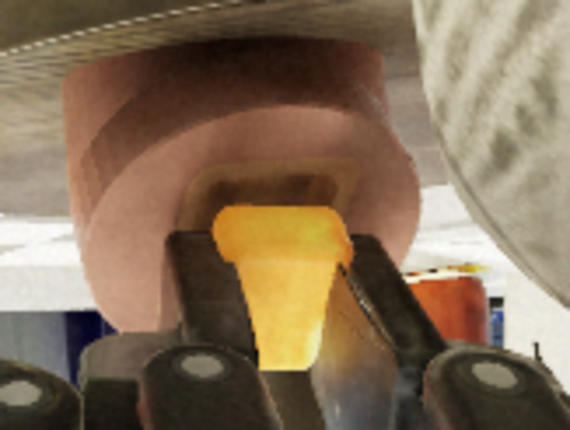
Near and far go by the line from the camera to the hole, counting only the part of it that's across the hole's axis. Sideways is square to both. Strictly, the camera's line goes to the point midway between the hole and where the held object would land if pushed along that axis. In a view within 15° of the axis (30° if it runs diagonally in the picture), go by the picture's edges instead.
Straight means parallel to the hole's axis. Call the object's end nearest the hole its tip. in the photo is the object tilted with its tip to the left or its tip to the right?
right
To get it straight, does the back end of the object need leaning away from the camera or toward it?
Away from the camera
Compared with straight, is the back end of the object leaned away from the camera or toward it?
Toward the camera
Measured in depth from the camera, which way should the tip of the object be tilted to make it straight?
Toward the camera
